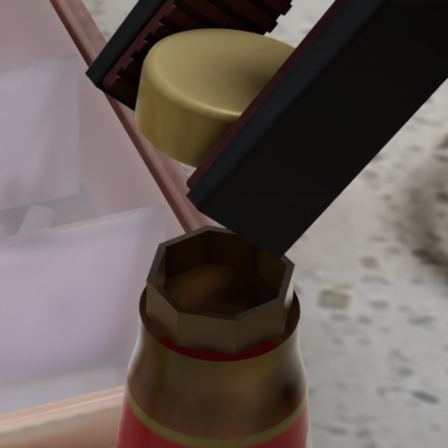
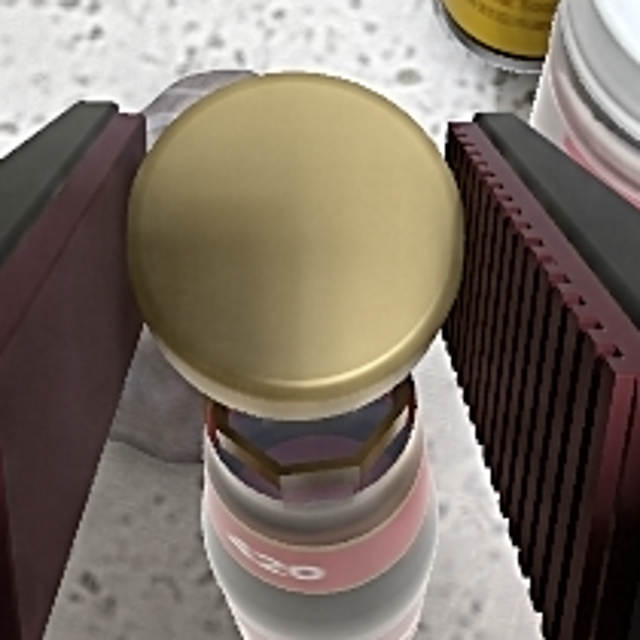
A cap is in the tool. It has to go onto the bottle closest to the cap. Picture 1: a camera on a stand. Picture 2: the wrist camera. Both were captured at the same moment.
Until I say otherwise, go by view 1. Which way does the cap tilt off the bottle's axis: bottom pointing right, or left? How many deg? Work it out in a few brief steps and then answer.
Bottom at x=227, y=128
10 mm back along its center line: x=235, y=79
If it were straight, that would be at x=228, y=83
The difference has a component of 6.5 px right
At about 5.68 px/mm, that's 6.5 / 5.68 = 1.1 mm
Its rear end leans asin(1.1 / 10) = 6° that way, so its bottom points left
=> 6° left
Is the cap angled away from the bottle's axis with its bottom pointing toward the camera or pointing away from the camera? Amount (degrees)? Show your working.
Bottom at x=227, y=128
10 mm back along its center line: x=235, y=79
If it were straight, that would be at x=228, y=83
The difference has a component of 4.2 px away from the camera
At about 3.32 px/mm, that's 4.2 / 3.32 = 1.3 mm
Its rear end leans asin(1.3 / 10) = 7° that way, so its bottom points toward the camera
=> 7° toward
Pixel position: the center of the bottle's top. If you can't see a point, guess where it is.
x=221, y=272
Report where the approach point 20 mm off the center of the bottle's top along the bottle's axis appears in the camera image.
x=224, y=188
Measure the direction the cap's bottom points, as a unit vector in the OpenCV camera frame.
[-0.11, 0.83, 0.55]
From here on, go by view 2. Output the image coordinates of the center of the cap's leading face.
x=294, y=265
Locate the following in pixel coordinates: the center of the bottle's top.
x=307, y=378
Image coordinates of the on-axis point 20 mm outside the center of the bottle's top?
x=301, y=319
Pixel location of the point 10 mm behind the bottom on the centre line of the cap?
x=295, y=235
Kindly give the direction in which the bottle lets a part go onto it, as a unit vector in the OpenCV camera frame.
[0.03, 0.31, 0.95]
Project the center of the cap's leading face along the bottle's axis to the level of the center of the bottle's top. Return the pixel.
x=305, y=378
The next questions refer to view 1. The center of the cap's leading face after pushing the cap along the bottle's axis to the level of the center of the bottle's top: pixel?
x=221, y=273
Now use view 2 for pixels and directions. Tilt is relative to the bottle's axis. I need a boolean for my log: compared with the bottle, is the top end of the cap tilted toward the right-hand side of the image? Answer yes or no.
yes
